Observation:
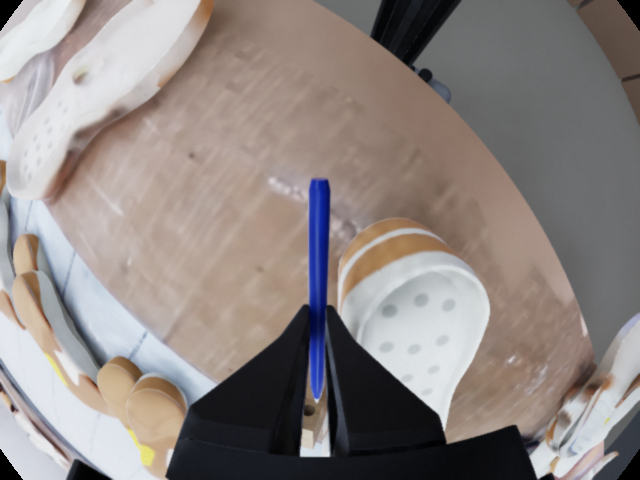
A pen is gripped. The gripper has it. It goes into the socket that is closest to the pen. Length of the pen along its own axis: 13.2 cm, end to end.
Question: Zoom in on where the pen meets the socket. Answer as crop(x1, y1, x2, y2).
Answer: crop(270, 370, 370, 470)
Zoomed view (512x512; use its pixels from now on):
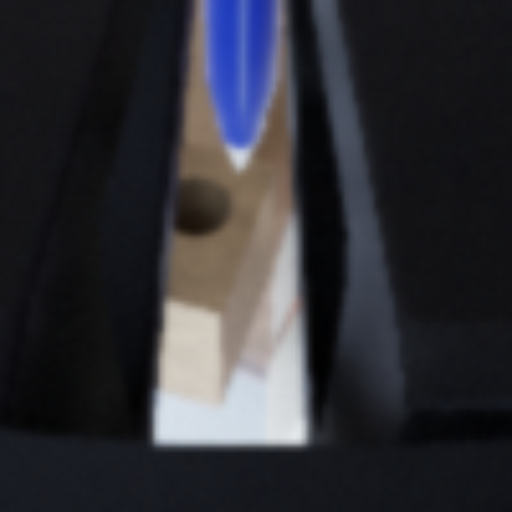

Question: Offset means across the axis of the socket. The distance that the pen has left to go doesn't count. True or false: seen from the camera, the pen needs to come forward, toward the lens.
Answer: False

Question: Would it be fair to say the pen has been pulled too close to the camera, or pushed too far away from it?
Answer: pulled
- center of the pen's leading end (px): [240, 166]
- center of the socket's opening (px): [196, 205]
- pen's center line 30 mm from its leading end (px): [242, 23]
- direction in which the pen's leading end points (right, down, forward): [-0.01, 0.92, 0.39]
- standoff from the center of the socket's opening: 23 mm
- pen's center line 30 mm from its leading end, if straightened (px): [243, 27]
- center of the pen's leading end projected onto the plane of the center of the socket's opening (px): [238, 248]
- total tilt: 1°
